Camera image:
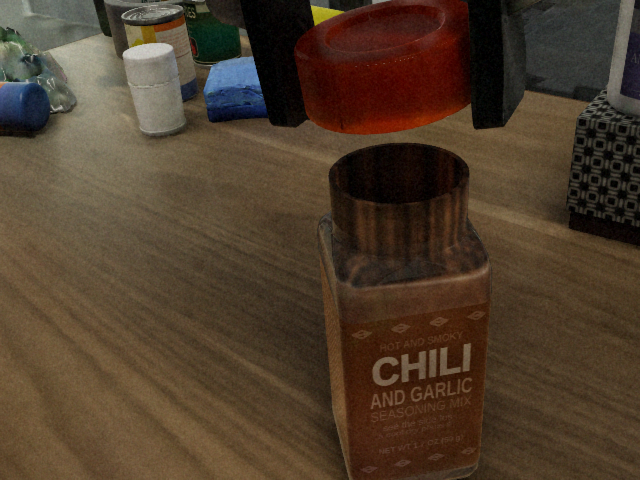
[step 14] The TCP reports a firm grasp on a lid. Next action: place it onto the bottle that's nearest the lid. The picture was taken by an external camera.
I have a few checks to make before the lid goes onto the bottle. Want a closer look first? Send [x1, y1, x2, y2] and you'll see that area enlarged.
[210, 0, 530, 320]
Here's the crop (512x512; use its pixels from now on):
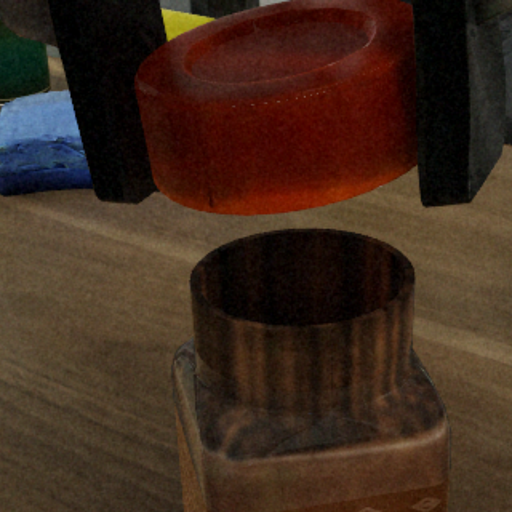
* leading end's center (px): (294, 147)
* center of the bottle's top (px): (301, 274)
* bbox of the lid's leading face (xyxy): [153, 89, 441, 216]
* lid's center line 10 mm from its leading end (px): (284, 85)
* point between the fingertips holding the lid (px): (295, 198)
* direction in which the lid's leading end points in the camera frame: [0.21, 0.81, 0.55]
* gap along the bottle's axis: 23 mm
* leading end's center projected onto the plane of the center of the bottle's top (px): (297, 279)
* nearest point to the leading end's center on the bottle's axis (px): (298, 143)
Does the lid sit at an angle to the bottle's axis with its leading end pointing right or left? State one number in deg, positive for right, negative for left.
7
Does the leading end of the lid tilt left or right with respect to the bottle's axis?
right
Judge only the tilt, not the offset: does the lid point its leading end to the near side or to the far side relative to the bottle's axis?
far side
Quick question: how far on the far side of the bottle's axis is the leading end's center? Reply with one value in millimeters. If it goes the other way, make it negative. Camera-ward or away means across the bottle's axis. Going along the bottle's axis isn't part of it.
-2
